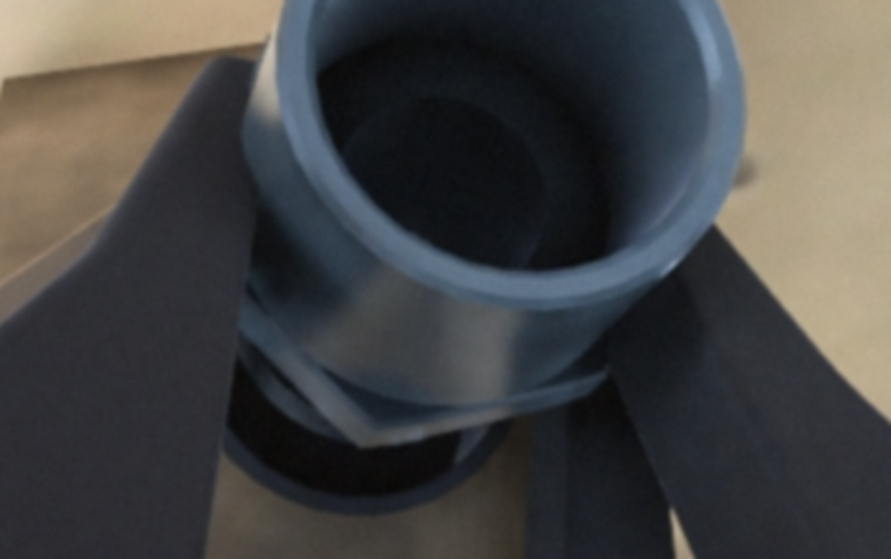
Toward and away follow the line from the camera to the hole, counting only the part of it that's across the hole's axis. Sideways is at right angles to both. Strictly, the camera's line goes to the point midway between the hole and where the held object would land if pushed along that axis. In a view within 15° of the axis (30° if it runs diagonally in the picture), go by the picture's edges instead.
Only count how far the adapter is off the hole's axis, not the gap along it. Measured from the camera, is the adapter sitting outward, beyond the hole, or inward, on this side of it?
Outward
